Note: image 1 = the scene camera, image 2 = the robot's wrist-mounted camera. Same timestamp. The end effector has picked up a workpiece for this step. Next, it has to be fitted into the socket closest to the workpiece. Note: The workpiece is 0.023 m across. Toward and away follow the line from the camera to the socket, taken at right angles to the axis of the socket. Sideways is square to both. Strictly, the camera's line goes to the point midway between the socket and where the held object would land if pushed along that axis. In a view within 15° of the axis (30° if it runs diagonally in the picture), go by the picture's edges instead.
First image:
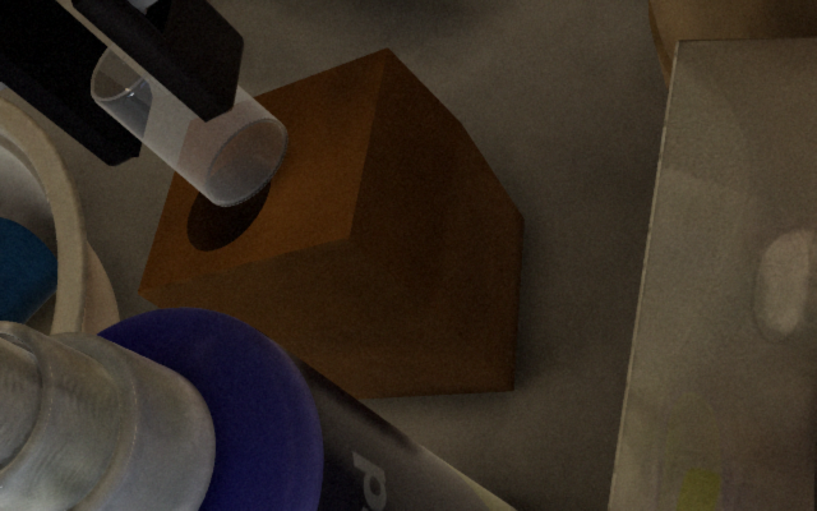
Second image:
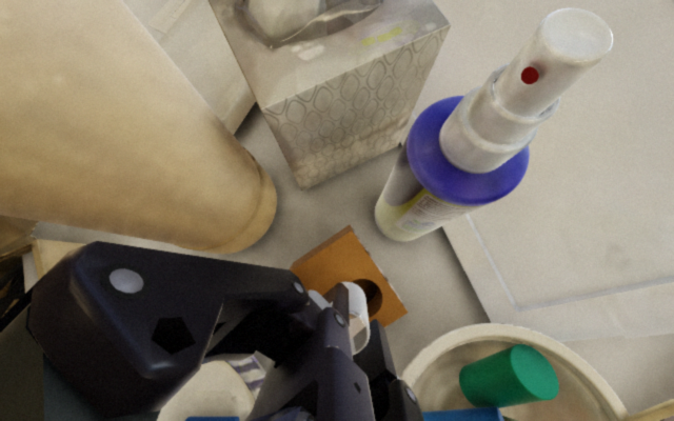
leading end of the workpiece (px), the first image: [246, 161]
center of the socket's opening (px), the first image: [228, 202]
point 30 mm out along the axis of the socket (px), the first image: [127, 125]
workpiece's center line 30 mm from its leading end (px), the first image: [150, 79]
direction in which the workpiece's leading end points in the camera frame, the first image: [0.55, 0.50, 0.67]
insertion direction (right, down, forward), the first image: [0.58, 0.49, 0.66]
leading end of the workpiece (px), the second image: [346, 300]
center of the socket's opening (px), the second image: [362, 298]
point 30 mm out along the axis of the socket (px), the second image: [367, 325]
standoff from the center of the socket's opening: 2.2 mm
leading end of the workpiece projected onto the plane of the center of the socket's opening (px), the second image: [346, 299]
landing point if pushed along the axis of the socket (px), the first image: [253, 167]
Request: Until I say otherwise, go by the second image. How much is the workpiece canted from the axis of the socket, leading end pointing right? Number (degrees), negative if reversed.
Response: 1.4
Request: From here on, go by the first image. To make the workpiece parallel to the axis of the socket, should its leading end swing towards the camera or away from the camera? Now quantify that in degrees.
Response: towards, 1.2°
